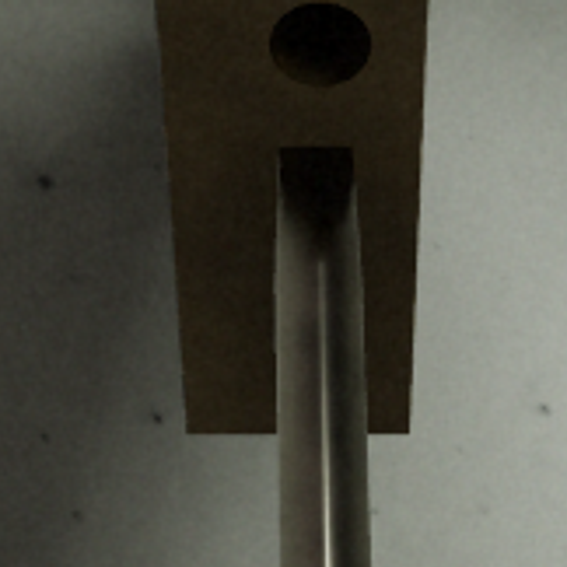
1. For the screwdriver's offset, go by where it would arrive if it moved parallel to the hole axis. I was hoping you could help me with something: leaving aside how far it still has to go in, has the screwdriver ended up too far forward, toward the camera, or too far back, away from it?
back

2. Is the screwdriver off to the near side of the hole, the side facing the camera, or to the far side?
far

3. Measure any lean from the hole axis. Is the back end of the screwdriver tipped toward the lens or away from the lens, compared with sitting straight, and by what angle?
Away from the lens, 8°
